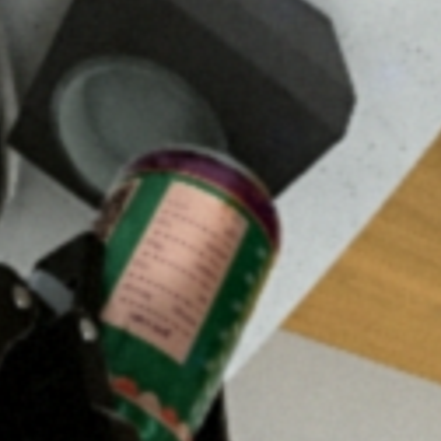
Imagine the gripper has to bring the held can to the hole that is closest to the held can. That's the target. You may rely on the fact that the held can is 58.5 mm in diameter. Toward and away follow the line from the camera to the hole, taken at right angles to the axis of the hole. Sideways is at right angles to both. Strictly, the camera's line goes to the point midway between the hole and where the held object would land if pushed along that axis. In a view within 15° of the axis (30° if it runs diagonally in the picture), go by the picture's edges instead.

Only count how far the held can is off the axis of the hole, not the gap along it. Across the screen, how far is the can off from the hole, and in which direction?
30.6 mm to the right
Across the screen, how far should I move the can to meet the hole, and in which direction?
30.6 mm to the left
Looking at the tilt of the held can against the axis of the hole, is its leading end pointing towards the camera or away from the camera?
Towards
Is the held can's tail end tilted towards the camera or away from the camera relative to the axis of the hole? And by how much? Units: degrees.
Away, 7 degrees
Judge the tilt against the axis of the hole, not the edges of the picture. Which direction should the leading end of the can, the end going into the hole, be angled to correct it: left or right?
right
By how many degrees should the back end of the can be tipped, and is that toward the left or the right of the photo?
3°, toward the left.
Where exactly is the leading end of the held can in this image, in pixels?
(204, 202)
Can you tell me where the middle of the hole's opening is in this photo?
(135, 143)
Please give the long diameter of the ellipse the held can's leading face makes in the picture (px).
157 px
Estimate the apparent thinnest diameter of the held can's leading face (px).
98 px
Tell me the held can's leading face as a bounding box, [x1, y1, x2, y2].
[133, 141, 279, 254]
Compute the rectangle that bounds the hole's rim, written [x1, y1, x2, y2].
[59, 64, 218, 212]
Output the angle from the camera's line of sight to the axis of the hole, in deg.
43 degrees
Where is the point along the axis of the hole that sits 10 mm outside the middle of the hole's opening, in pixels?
(122, 159)
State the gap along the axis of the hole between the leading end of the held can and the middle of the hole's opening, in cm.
1.02 cm
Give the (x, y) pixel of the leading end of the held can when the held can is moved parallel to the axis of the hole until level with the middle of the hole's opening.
(214, 184)
